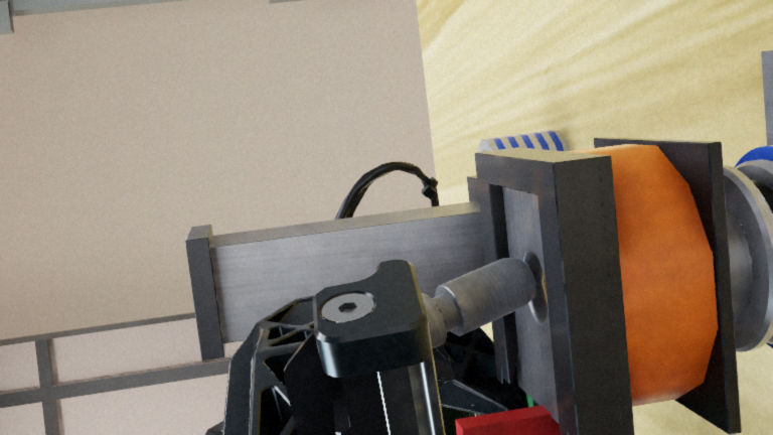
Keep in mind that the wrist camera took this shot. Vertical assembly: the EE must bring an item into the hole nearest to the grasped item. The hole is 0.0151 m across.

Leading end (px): (523, 278)
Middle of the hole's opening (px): (534, 287)
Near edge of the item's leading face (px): (534, 274)
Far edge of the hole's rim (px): (524, 288)
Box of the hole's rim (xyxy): [523, 251, 546, 323]
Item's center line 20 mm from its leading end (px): (450, 310)
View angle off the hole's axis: 73°
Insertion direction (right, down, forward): [0.98, -0.13, 0.15]
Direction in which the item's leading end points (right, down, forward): [0.86, -0.33, 0.39]
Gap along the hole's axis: 2.3 mm
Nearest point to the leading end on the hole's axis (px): (525, 288)
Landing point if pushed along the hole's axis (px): (532, 276)
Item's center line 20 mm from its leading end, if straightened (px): (437, 290)
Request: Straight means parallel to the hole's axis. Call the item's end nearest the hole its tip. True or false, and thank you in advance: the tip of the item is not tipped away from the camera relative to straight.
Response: False
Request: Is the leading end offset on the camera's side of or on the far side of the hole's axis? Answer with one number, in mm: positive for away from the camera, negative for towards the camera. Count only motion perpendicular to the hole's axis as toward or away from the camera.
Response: 0.3
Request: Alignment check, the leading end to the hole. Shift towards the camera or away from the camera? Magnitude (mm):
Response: Towards, 0.3 mm
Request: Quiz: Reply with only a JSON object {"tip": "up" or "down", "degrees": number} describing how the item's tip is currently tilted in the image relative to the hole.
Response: {"tip": "up", "degrees": 14}
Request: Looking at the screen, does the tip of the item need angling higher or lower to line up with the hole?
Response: Lower
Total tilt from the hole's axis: 20°
